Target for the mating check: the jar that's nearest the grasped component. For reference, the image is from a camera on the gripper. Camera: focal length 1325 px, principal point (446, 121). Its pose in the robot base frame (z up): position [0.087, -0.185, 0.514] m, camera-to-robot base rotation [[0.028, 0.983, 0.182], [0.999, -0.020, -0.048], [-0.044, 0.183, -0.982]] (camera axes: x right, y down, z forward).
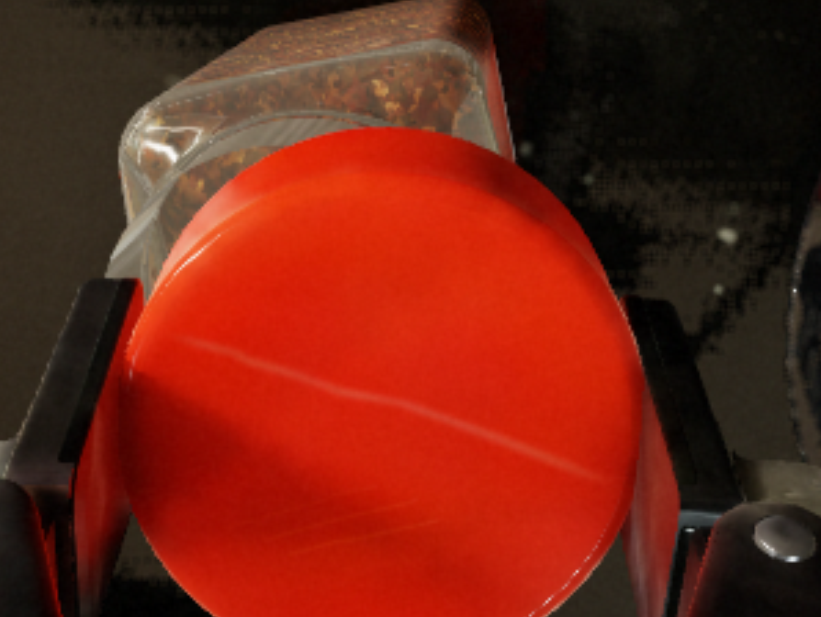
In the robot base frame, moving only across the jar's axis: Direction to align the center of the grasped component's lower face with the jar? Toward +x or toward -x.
+x
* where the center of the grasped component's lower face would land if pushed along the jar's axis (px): (393, 314)
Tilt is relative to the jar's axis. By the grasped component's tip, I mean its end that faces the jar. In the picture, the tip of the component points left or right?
left
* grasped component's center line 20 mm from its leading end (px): (381, 426)
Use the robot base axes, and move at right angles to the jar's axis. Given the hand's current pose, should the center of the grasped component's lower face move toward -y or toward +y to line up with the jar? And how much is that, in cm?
-y, 1.38 cm
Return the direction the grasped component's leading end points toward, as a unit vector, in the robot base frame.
[-0.02, -0.08, -1.00]
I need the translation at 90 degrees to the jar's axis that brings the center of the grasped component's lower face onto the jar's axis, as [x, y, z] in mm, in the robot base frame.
[2.5, -13.8, 0.0]
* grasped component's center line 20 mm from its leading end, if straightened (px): (366, 422)
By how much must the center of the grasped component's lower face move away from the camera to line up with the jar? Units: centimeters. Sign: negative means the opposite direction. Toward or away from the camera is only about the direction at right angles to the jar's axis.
0.74
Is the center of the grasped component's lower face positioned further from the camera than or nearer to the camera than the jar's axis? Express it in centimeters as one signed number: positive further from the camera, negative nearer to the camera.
-0.74
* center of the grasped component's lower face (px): (383, 353)
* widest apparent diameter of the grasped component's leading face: 469 px
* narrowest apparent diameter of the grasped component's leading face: 439 px
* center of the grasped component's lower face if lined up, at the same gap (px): (269, 375)
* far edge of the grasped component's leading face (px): (307, 557)
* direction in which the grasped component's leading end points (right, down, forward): [-0.03, -0.20, 0.98]
